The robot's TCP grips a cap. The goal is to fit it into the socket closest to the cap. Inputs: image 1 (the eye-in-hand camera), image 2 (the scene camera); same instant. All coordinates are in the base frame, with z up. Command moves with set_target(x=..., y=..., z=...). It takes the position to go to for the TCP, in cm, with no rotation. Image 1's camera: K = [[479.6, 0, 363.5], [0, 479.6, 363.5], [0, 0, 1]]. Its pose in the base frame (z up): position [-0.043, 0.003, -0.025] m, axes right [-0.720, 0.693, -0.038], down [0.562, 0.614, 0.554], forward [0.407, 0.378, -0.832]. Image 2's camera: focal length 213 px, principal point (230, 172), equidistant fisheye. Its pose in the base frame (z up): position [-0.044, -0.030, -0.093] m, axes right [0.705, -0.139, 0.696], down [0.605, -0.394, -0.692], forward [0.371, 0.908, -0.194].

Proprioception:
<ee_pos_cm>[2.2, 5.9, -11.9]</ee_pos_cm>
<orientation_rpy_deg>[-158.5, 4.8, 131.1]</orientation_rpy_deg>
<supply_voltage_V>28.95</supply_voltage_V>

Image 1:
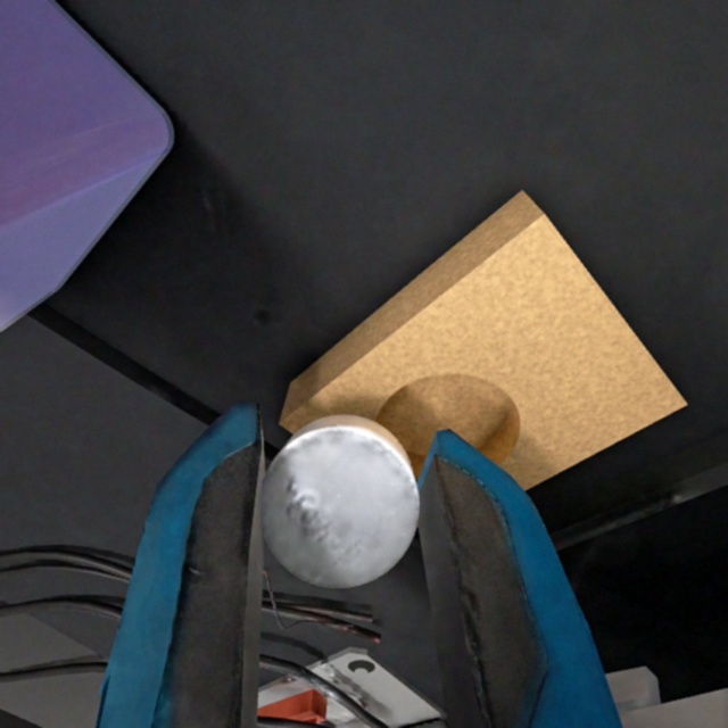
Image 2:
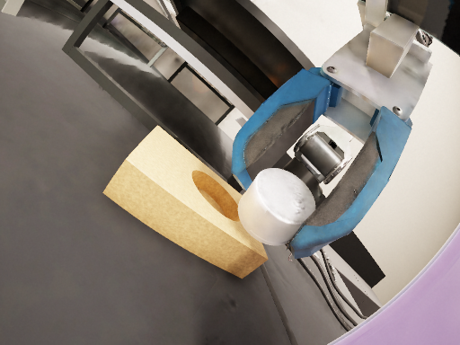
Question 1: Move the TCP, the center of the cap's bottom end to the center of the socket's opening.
set_target(x=-0.6, y=7.4, z=-13.3)
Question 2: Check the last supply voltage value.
28.95 V
